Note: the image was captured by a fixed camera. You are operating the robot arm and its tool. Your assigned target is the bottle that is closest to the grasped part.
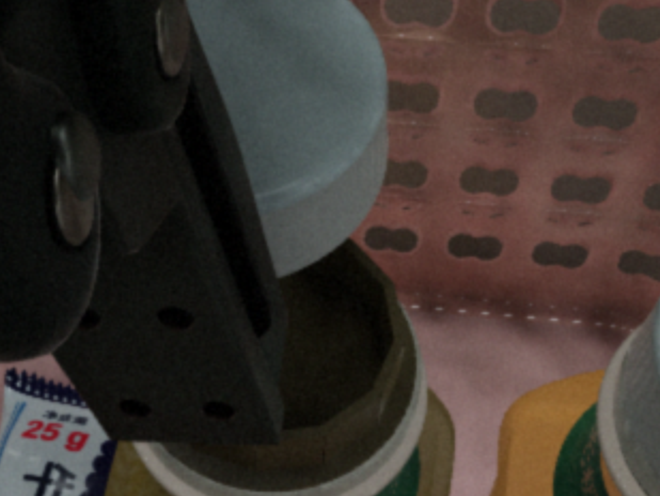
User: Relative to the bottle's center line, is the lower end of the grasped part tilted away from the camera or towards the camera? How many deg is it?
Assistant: 1 deg towards
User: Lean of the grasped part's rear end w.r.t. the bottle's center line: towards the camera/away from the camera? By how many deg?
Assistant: 1 deg away
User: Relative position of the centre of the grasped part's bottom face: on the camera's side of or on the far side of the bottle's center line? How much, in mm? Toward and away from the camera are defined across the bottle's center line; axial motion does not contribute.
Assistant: 15.3 mm to the far side
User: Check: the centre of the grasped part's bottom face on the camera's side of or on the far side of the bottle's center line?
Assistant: Far side
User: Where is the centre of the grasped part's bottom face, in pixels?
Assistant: (224, 154)
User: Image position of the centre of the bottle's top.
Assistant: (272, 325)
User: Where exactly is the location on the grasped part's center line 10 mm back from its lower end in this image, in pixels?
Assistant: (217, 93)
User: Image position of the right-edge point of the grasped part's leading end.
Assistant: (386, 141)
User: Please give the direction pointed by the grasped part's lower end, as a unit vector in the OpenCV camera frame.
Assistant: [0.06, 0.42, 0.91]
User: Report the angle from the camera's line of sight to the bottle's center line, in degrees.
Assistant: 32
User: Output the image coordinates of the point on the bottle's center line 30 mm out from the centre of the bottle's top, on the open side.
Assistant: (267, 167)
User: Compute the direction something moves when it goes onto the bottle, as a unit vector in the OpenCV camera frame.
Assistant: [0.04, 0.40, 0.92]
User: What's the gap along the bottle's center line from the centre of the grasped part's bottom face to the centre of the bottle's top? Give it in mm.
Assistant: 14.5 mm
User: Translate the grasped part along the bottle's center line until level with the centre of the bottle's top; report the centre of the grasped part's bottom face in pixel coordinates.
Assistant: (230, 228)
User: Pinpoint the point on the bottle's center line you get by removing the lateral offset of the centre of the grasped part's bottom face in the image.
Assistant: (270, 257)
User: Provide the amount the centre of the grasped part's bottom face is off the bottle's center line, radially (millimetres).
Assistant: 16.0
